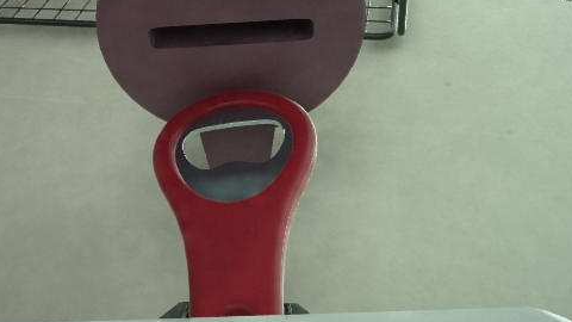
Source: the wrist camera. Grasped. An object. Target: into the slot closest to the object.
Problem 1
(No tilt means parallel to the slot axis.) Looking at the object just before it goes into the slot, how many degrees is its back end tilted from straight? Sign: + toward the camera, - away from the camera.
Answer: -2°

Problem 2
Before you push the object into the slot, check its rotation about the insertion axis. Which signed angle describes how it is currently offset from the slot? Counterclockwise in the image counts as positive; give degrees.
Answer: +6°

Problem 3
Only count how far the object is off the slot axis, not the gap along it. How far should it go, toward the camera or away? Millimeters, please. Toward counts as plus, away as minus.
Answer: +21.6 mm

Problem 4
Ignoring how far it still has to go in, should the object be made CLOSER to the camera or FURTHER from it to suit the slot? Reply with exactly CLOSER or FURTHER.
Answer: CLOSER

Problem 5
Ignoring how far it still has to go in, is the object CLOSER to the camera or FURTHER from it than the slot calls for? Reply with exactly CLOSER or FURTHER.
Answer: FURTHER
